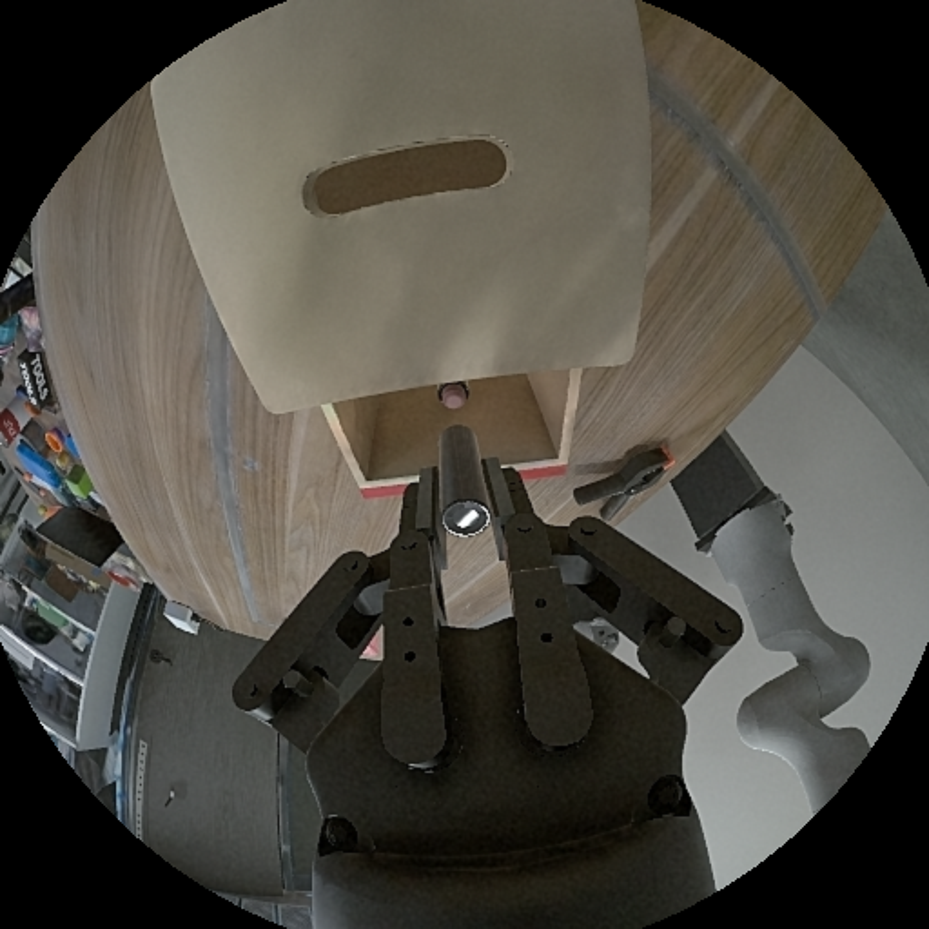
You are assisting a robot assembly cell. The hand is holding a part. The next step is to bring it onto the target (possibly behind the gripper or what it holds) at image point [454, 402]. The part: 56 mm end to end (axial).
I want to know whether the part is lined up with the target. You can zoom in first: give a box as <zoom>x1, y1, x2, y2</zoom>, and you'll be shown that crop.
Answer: <zoom>350, 340, 540, 530</zoom>
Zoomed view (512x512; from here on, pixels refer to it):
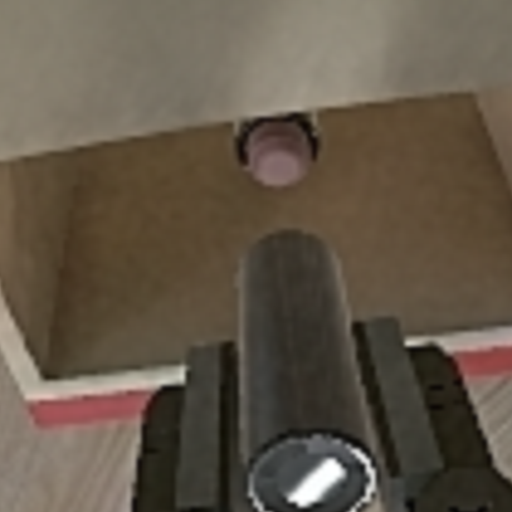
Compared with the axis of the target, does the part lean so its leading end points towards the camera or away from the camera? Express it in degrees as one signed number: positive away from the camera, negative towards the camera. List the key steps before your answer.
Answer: Leading end at [289, 275]
50 mm back along its center line: [308, 454]
If it were straight, that would be at [307, 509]
The difference has a component of 46.6 px towards the camera
At about 3.98 px/mm, that's 46.6 / 3.98 = 11.7 mm
Its back end leans asin(11.7 / 50) = 14° that way, so its leading end points away from the camera
Final answer: 14
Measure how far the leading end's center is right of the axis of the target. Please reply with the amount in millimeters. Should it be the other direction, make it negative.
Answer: 0.3
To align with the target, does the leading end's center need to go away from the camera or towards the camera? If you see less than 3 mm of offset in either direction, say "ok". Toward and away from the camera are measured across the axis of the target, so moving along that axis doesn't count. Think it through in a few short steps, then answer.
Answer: Leading end at [289, 275], target at [279, 169]
Gap along the axis ≈ 12.6 mm
Pushed straight on, it lands at [285, 231]
Its miss has a component of 62.3 px away from the camera
Scale that way ≈ 4.21 px/mm
Offset = 62.3 / 4.21 = 14.8 mm
Final answer: Towards
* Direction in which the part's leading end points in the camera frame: [-0.07, -0.54, 0.84]
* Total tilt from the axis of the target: 14°
